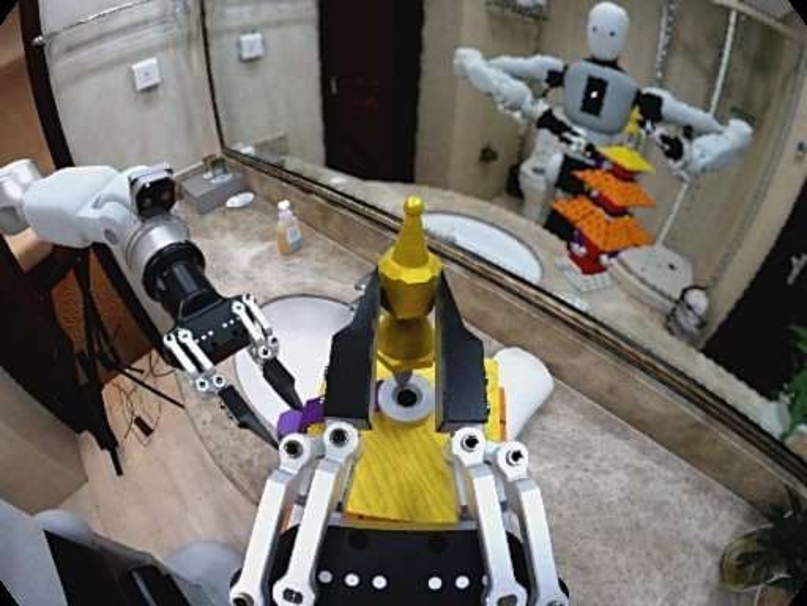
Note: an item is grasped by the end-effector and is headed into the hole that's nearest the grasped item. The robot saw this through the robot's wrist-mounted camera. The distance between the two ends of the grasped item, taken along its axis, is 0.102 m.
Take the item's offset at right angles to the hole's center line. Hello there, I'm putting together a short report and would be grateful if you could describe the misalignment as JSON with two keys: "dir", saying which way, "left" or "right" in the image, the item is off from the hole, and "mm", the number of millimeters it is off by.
{"dir": "left", "mm": 3.0}
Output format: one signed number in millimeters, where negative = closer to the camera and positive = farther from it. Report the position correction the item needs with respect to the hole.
-4.7
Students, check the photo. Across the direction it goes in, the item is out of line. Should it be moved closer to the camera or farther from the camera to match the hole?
Closer
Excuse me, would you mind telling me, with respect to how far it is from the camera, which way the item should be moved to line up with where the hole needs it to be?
Nearer the camera
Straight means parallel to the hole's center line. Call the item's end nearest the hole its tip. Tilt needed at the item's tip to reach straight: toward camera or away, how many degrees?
Away, 4°
